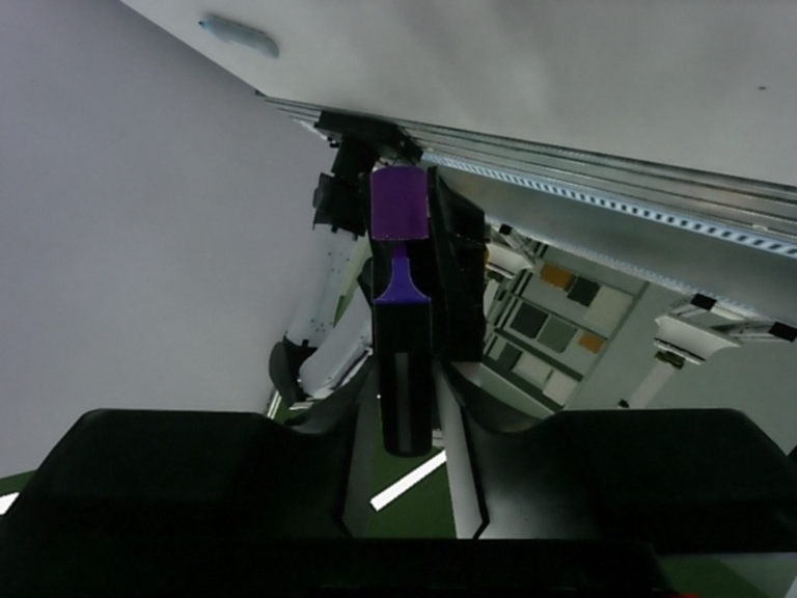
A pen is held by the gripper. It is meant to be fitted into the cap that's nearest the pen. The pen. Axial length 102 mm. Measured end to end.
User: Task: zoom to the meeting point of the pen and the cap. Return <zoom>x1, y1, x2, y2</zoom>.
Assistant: <zoom>360, 190, 470, 300</zoom>
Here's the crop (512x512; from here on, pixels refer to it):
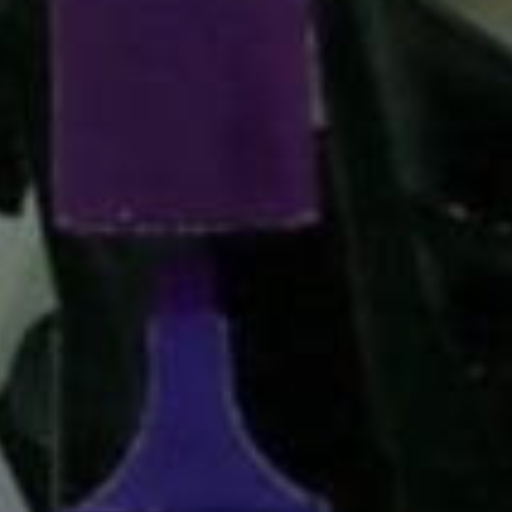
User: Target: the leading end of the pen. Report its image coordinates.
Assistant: [186, 253]
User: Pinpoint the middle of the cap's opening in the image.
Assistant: [185, 221]
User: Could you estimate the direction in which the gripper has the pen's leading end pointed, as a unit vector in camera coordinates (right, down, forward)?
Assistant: [-0.04, -1.00, -0.03]
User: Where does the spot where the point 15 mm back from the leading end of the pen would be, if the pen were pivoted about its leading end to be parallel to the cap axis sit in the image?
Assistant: [189, 399]
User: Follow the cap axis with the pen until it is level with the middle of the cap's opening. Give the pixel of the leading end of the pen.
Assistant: [185, 222]
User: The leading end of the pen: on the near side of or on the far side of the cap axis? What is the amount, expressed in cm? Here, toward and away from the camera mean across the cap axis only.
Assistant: Can't tell exactly from this view: probably between 0.7 cm to the near side and 1.1 cm to the far side. A closer look or another angle would help.
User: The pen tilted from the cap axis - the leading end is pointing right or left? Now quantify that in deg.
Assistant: 1° left
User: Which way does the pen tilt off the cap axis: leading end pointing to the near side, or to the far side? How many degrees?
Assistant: 3° to the far side
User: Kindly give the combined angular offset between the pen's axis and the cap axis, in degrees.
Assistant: 3
